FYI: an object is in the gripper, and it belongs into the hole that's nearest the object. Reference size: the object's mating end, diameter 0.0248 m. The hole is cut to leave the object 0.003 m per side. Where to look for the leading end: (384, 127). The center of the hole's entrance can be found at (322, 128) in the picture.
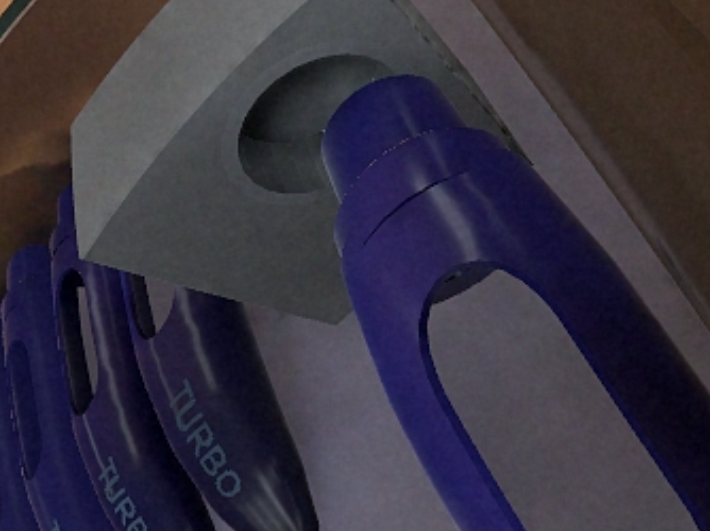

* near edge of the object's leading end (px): (365, 81)
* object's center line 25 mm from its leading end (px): (439, 226)
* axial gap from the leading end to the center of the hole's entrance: 0.27 cm
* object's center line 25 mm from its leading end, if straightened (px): (439, 228)
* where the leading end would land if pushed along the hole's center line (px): (379, 118)
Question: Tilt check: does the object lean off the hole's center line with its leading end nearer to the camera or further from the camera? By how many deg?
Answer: further, 1°
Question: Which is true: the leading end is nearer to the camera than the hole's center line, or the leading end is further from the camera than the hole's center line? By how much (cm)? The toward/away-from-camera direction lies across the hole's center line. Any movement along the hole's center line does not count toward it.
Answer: further, 0.47 cm
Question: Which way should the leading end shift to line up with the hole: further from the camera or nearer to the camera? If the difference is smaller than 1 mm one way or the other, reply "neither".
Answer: nearer
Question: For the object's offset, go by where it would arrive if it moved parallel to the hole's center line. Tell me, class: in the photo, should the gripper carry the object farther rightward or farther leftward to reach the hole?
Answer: It should carry it farther leftward.
